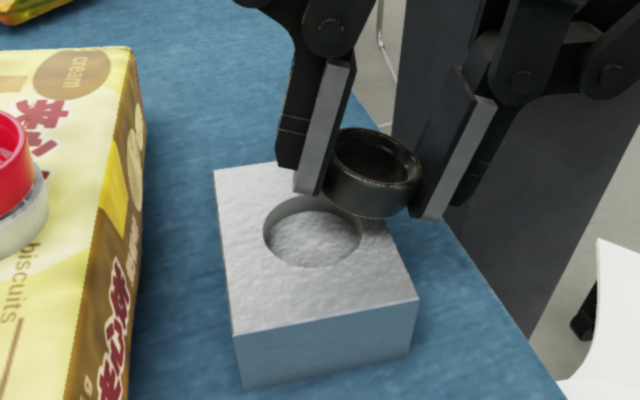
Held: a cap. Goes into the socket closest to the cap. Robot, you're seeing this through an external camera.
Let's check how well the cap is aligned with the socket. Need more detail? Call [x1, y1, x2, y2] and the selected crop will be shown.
[170, 50, 490, 370]
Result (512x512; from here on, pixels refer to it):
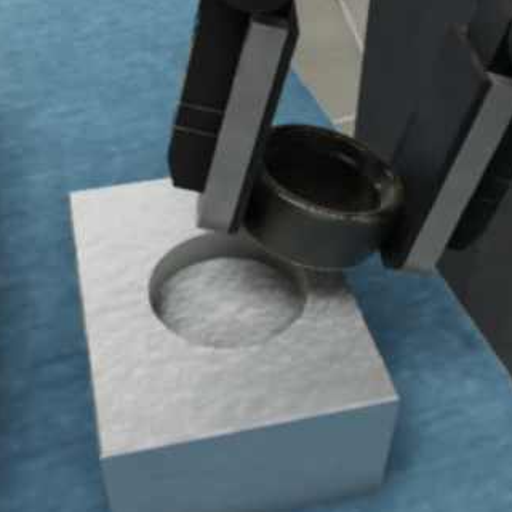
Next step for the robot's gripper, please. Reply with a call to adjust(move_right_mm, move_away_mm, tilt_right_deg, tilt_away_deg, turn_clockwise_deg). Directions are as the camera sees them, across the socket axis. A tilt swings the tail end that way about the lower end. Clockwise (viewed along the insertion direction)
adjust(-13.4, -8.1, -14, -6, 0)
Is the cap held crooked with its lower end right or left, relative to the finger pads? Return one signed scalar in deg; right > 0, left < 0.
0
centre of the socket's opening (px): [228, 285]
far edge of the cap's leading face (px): [303, 179]
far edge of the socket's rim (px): [232, 231]
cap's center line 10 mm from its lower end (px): [323, 177]
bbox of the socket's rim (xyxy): [148, 231, 308, 348]
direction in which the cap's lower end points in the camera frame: [-0.25, 0.76, 0.60]
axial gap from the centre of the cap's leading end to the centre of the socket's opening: 8 mm
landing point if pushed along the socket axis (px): [303, 256]
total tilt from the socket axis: 16°
